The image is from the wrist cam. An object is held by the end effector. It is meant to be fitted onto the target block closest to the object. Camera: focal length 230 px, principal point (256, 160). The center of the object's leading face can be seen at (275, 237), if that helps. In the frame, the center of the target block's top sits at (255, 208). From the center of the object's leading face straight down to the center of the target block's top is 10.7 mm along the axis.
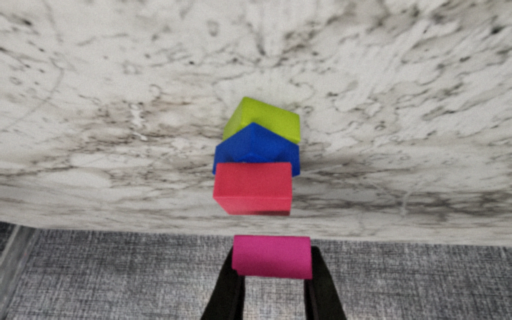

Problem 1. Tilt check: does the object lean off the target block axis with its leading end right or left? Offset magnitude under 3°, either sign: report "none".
none

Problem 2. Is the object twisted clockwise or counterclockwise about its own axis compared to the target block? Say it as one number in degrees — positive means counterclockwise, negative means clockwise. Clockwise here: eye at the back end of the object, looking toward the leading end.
6

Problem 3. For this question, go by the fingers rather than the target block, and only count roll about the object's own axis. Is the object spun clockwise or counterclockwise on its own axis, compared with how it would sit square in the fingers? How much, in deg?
Counterclockwise, 6°

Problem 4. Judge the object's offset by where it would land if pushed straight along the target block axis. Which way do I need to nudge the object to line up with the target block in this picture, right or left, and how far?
Left, 9.2 mm

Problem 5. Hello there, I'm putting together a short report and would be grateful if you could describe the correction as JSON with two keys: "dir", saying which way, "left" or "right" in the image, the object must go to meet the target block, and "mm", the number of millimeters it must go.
{"dir": "left", "mm": 9.2}

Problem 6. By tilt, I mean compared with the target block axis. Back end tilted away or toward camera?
away

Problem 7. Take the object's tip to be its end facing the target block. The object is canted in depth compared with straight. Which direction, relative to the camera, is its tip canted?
Toward the camera

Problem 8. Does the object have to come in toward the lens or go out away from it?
in

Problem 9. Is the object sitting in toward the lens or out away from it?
out
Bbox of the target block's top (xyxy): [211, 198, 292, 216]
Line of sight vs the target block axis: 76°
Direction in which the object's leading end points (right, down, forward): [0.04, -0.93, 0.37]
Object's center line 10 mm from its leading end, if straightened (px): (275, 262)
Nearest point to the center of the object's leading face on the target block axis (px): (254, 234)
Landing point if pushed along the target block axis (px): (275, 213)
